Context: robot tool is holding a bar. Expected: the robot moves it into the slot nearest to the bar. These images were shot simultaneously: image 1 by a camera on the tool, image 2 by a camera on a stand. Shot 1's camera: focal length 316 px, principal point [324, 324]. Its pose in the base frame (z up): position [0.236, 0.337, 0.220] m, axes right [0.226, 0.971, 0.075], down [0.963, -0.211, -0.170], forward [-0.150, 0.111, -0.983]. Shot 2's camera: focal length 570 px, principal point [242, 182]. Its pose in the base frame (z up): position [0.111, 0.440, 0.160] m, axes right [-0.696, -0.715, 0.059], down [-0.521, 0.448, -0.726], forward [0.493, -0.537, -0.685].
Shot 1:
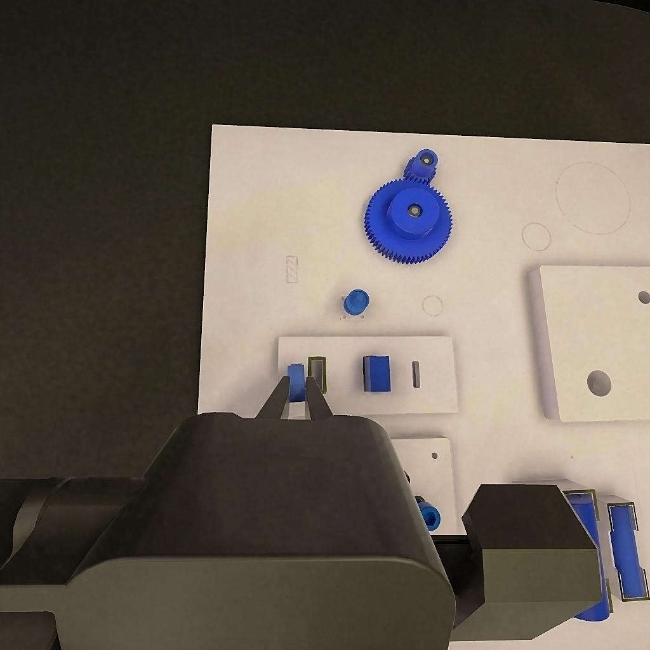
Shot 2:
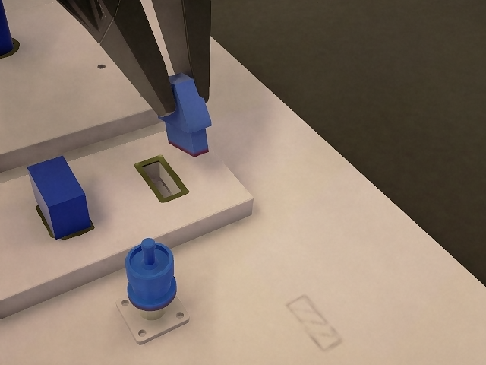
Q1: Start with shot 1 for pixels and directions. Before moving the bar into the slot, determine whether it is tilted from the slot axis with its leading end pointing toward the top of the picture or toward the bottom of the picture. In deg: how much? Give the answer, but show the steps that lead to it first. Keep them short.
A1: Leading end at [298, 377]
20 mm back along its center line: [297, 388]
If it were straight, that would be at [297, 377]
The difference has a component of 11.1 px toward the bottom of the picture
At about 1.87 px/mm, that's 11.1 / 1.87 = 5.9 mm
Its tail end leans asin(5.9 / 20) = 17° that way, so its leading end points toward the top of the picture
So: 17 deg up

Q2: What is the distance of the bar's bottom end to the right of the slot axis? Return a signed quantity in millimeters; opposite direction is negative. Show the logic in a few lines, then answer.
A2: Leading end at [298, 377], slot at [317, 374]
Gap along the axis ≈ 8.8 mm
Pushed straight in, it lands at [298, 378]
Its miss has a component of 18.9 px to the left
Scale that way ≈ 1.58 px/mm
Offset = 18.9 / 1.58 = 12.0 mm
So: -12.0

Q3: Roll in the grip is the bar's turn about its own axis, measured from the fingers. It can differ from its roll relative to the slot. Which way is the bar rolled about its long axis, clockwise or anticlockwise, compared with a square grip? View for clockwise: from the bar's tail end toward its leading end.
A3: anticlockwise

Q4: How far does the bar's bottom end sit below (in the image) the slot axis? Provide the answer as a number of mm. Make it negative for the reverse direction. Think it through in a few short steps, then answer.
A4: Leading end at [298, 377], slot at [317, 374]
Gap along the axis ≈ 8.8 mm
Pushed straight in, it lands at [298, 378]
Its miss has a component of 3.1 px toward the bottom of the picture
Scale that way ≈ 1.59 px/mm
Offset = 3.1 / 1.59 = 1.9 mm
So: 1.9

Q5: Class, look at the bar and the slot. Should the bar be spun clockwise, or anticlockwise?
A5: clockwise

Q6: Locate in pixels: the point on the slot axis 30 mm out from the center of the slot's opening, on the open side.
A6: [320, 374]

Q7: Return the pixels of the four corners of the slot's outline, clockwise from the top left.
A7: [311, 359], [322, 359], [323, 390], [311, 390]

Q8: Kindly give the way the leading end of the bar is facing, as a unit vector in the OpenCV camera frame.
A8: [-0.06, -0.13, 0.99]

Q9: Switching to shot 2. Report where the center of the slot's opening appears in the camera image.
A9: [161, 178]

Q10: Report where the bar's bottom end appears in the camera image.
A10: [188, 147]

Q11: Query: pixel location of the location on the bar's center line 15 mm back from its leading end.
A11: [182, 108]

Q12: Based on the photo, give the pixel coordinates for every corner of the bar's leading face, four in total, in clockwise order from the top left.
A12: [168, 143], [182, 138], [208, 151], [194, 157]

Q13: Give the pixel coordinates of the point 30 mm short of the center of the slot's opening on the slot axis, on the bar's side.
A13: [157, 112]

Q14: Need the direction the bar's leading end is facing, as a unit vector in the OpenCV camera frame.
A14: [0.08, 0.88, 0.47]

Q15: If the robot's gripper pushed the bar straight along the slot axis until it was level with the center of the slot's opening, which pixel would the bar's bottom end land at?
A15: [188, 165]
